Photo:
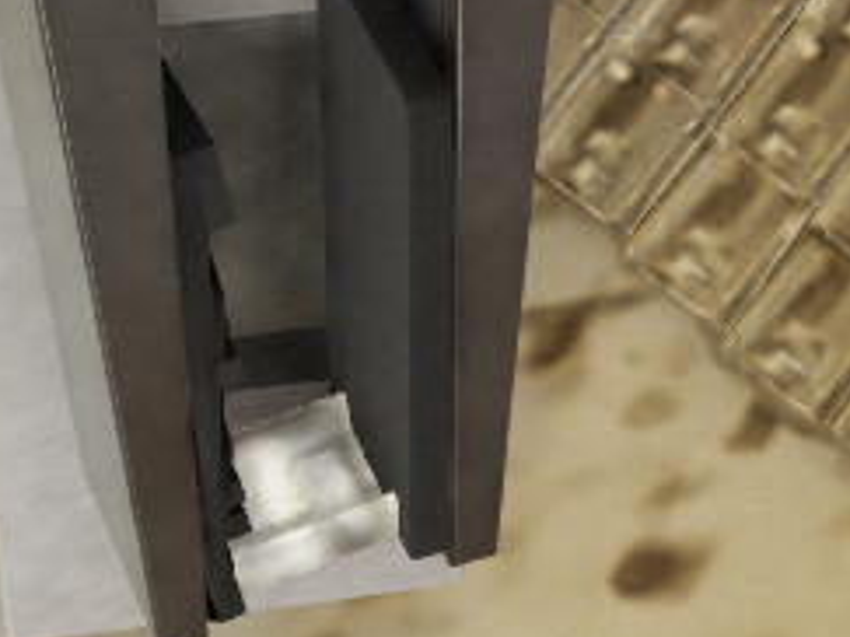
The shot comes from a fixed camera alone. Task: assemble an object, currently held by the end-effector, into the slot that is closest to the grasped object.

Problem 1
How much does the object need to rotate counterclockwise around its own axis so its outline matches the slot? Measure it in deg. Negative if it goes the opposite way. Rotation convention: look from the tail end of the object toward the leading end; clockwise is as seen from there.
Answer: -8.7
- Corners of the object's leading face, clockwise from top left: (160, 454), (350, 382), (359, 420), (172, 491)
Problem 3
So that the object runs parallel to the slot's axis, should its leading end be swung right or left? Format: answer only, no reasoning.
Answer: Right
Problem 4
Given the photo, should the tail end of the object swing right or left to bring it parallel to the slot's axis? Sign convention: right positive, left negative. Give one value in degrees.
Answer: -10.4
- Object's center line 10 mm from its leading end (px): (303, 525)
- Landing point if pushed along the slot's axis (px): (246, 363)
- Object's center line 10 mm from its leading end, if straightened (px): (280, 533)
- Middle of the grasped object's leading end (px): (261, 436)
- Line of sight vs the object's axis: 49.0°
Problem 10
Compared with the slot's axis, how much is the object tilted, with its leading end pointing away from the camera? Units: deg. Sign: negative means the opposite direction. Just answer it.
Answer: 0.6
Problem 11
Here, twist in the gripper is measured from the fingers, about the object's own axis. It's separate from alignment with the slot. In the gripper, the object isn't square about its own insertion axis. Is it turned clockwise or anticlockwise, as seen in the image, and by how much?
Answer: anticlockwise, 8.3°
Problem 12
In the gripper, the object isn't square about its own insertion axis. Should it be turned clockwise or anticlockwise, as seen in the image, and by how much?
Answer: clockwise, 8.3°
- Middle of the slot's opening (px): (245, 363)
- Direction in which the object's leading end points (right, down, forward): [-0.41, -0.70, 0.58]
